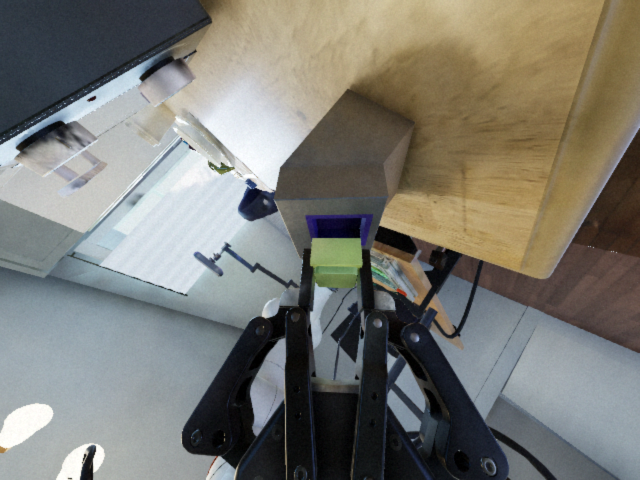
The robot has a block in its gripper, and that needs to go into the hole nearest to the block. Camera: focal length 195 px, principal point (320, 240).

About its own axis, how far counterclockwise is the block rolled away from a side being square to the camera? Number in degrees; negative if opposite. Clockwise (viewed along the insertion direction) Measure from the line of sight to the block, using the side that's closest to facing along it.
0

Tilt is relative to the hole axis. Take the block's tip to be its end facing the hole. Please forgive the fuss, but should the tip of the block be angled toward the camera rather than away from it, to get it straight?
Yes

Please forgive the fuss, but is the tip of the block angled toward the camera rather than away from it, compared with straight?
No

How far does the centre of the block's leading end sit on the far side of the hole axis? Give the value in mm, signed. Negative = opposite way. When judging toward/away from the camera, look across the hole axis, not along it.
1.9

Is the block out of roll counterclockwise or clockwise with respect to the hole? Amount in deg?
Clockwise, 1°

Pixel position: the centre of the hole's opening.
(338, 232)

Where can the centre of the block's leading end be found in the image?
(336, 249)

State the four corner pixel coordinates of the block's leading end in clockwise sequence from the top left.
(312, 237), (360, 238), (356, 259), (316, 259)

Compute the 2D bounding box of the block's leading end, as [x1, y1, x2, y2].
[312, 237, 360, 259]

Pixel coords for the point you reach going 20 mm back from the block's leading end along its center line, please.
(335, 275)

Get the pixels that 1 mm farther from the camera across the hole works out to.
0.7

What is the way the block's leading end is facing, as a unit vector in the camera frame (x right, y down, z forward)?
[0.05, -0.85, 0.53]

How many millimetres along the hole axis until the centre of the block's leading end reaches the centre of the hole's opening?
13.6 mm

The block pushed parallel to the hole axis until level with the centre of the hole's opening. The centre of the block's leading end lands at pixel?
(336, 233)
